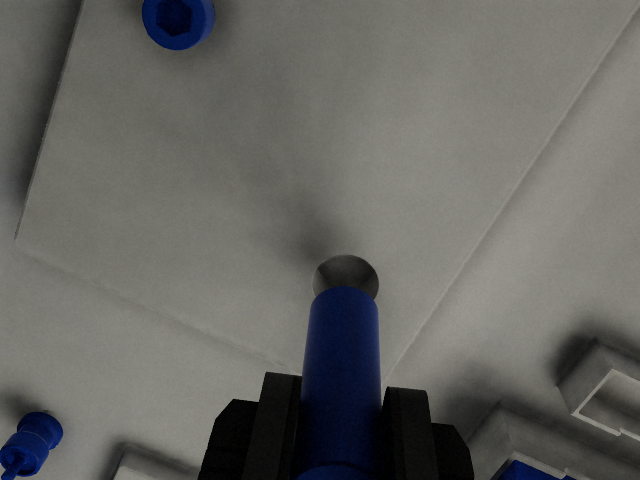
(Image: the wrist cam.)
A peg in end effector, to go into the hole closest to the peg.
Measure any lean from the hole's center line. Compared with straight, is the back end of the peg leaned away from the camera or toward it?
Away from the camera
